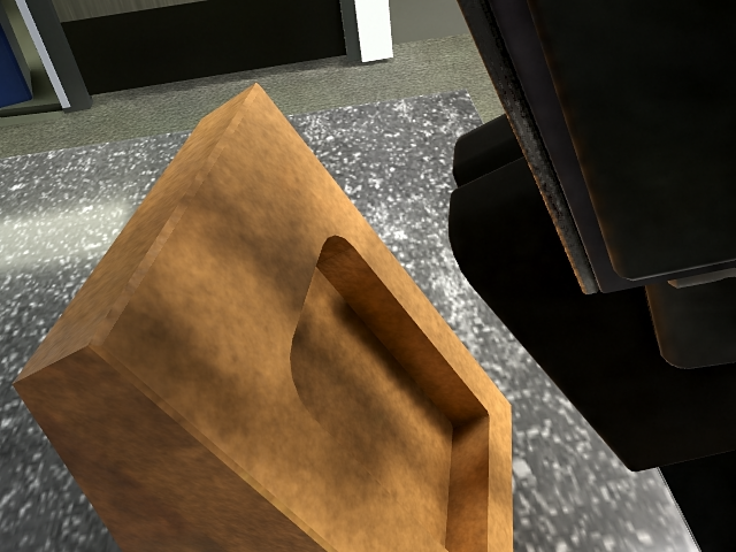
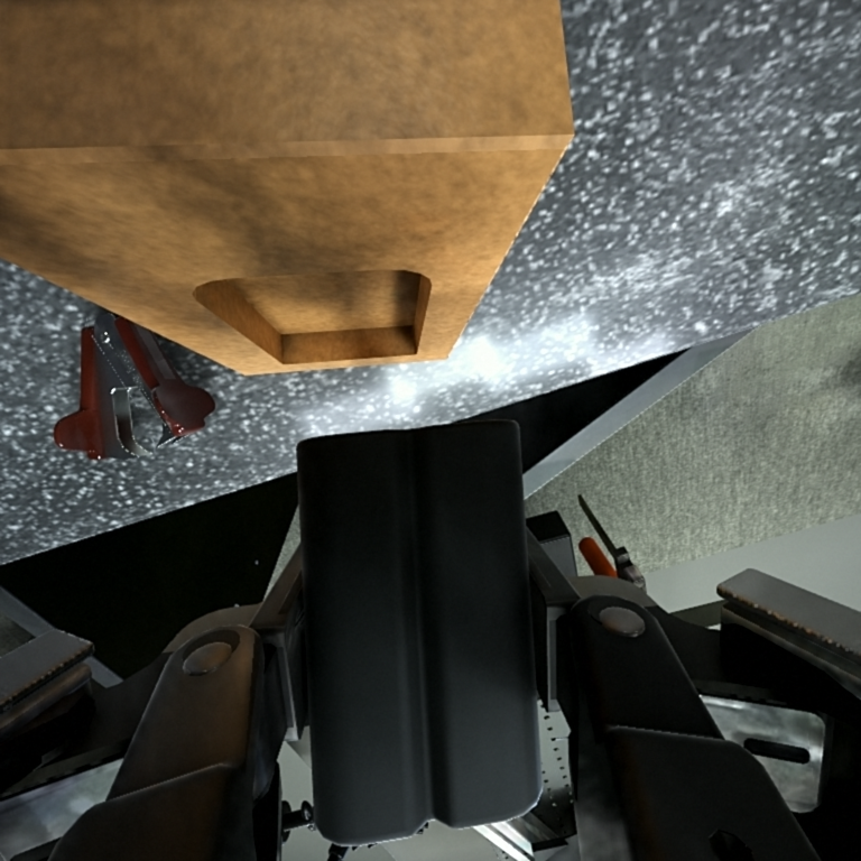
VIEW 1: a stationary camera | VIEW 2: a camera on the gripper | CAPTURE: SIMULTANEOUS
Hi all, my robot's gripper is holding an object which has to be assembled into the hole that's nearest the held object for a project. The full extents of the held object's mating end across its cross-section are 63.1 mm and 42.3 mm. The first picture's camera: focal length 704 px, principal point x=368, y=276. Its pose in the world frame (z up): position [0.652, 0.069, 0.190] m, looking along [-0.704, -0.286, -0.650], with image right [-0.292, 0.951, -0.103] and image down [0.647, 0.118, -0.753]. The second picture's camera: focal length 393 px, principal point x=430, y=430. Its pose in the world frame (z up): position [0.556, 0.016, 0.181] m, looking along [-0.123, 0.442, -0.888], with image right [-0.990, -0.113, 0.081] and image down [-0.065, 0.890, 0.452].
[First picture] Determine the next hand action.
Swing the object's tail end 3° toward the bottom of the picture and 2° further from the camera, pivoting on its leading end. Move the object 10.1 mm toward the bottom of the picture and 11.3 mm nearer to the camera. Then push it straight in.
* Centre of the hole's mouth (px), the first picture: x=407, y=401
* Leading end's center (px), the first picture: x=539, y=297
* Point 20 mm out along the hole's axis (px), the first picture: x=499, y=370
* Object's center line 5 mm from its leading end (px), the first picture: x=562, y=287
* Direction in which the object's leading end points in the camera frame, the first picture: [-0.77, 0.41, 0.48]
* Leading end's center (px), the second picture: x=407, y=440
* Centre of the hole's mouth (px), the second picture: x=336, y=330
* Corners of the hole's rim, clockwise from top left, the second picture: x=169, y=281, x=436, y=266, x=416, y=354, x=283, y=364
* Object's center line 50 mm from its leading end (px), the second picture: x=427, y=650
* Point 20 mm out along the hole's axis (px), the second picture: x=343, y=410
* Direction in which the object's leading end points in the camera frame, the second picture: [-0.10, -0.99, 0.10]
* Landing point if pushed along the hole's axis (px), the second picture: x=397, y=326
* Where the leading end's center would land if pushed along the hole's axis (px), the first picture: x=414, y=345
